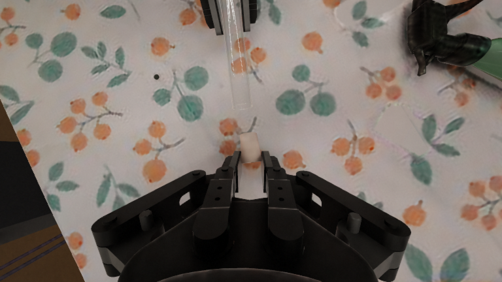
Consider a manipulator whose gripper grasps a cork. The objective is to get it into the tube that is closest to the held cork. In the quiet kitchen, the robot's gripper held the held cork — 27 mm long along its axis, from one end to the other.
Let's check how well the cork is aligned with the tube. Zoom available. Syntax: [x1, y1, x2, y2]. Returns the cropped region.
[190, 90, 300, 200]
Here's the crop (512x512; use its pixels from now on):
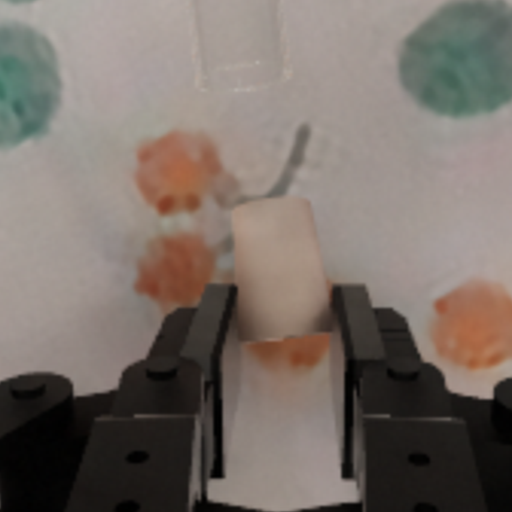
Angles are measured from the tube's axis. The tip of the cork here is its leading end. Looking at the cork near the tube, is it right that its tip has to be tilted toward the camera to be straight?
Yes
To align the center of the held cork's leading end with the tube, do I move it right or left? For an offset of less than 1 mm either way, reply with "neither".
Left
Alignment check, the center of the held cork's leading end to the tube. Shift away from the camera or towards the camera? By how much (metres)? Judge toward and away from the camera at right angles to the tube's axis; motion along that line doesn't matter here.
Can't tell exactly from this view: probably between 0.0020 m towards and 0.0080 m away. A closer look or another angle would help.
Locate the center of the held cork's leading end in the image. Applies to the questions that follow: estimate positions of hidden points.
(271, 204)
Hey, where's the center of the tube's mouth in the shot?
(243, 80)
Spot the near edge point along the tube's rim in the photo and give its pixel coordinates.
(242, 68)
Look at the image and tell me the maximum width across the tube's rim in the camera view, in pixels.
84 px
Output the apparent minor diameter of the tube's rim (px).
22 px
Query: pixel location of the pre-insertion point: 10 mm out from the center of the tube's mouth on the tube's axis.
(249, 128)
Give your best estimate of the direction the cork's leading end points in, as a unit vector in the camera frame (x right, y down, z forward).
[-0.12, -0.98, 0.14]
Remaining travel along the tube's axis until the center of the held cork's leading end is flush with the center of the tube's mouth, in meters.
0.0258 m
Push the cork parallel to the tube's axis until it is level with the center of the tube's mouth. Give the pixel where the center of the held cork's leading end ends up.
(256, 79)
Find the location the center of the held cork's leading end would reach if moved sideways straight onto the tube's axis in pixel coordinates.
(258, 206)
